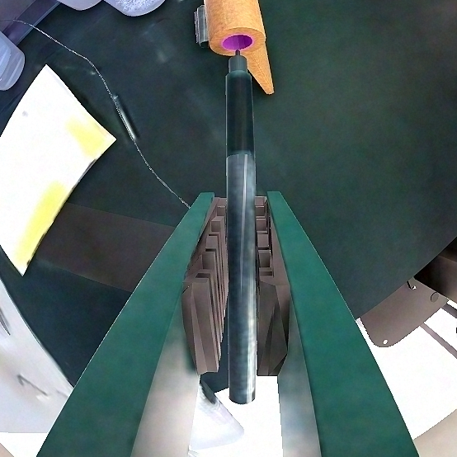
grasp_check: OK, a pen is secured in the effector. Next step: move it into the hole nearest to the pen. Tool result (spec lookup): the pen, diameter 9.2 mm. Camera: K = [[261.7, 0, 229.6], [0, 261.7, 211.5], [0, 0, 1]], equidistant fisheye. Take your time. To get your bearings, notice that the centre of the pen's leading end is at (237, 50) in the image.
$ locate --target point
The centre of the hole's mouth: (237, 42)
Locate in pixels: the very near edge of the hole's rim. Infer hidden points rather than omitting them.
(236, 34)
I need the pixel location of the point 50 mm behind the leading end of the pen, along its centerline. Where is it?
(240, 173)
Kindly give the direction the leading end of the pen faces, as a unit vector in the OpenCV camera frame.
[-0.01, -0.99, 0.12]
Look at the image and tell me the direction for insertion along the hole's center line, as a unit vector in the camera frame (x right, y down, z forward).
[-0.12, -0.99, -0.08]
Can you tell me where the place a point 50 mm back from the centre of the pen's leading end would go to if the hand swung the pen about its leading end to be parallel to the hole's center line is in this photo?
(254, 177)
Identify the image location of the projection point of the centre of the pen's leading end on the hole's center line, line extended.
(238, 50)
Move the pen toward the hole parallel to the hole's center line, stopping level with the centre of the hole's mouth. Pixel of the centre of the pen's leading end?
(236, 42)
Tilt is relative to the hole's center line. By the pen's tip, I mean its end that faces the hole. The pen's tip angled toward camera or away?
away
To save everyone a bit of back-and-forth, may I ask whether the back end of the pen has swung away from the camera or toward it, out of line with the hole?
Toward
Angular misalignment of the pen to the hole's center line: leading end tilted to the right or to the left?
Right
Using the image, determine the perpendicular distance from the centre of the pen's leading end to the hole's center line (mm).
0.5 mm
